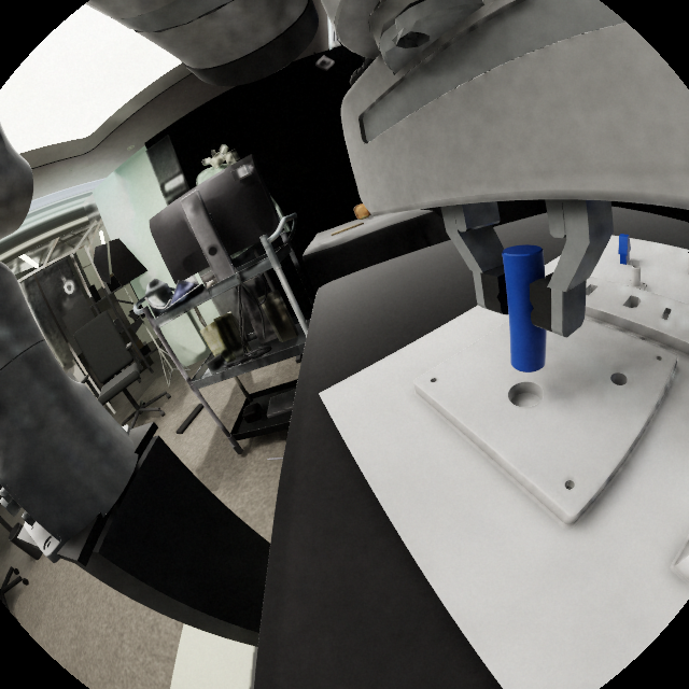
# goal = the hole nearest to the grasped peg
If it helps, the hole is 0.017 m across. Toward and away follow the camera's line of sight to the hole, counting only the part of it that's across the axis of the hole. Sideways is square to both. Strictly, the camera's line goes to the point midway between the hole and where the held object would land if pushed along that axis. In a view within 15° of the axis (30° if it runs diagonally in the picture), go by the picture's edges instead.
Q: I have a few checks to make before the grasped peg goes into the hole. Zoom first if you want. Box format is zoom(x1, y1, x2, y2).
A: zoom(410, 240, 650, 480)
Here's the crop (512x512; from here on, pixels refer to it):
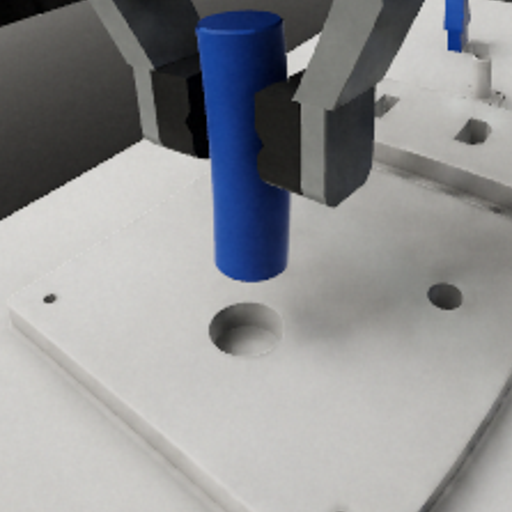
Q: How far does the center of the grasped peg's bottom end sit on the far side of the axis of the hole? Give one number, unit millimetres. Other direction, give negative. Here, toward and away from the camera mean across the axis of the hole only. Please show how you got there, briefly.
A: Leading end at (251, 260), hole at (246, 327)
Gap along the axis ≈ 16.6 mm
Pushed straight in, it lands at (251, 322)
Its miss has a component of 5.7 px away from the camera
Scale that way ≈ 3.1 px/mm
Offset = 5.7 / 3.1 = 1.8 mm
So: 1.8
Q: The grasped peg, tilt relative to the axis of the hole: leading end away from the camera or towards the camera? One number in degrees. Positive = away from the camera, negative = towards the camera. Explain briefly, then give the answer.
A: If it were straight, the grasped peg would be seen about 53° from end-on
It's seen about 56° from end-on
Its top leans 56 - 53 = 3° away from the camera, so its leading end points towards the camera
So: -3
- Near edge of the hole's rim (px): (245, 356)
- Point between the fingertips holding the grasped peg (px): (253, 167)
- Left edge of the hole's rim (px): (208, 328)
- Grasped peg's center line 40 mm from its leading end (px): (244, 69)
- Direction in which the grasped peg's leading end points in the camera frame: [0.30, 0.86, 0.41]
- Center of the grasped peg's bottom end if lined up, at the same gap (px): (245, 266)
